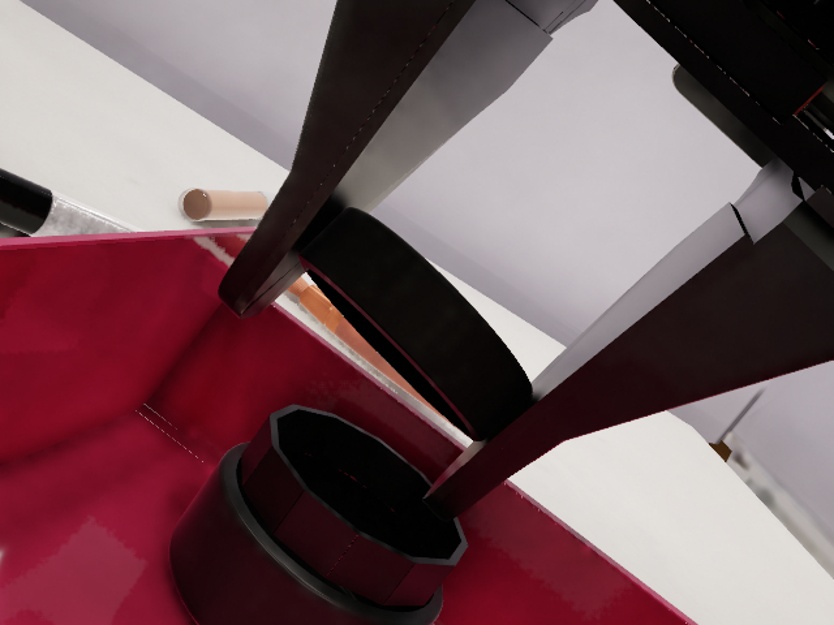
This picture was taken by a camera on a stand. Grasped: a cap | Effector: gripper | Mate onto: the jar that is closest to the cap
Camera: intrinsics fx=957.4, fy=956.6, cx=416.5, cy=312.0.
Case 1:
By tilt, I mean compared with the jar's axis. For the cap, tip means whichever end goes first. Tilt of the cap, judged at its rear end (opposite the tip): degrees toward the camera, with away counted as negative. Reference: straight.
-19.2°
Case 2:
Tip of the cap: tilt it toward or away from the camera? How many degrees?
Away, 19.2°
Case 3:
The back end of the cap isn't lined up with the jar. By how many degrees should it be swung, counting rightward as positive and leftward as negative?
-9.2°
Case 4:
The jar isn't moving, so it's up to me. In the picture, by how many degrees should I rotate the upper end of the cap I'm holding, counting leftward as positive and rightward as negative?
9.2°
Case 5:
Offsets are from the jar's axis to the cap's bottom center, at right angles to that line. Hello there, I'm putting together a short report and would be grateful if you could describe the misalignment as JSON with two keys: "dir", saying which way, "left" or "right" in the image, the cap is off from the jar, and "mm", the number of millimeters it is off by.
{"dir": "left", "mm": 10.8}
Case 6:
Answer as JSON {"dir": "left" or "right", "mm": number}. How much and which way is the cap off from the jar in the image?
{"dir": "left", "mm": 10.8}
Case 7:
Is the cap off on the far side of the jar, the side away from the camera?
Yes
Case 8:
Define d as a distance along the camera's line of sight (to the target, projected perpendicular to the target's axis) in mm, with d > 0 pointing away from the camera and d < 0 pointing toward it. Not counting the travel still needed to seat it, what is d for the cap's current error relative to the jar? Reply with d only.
8.2
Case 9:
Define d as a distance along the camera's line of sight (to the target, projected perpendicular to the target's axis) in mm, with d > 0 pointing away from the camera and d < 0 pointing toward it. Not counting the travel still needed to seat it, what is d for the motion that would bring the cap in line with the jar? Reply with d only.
-8.2
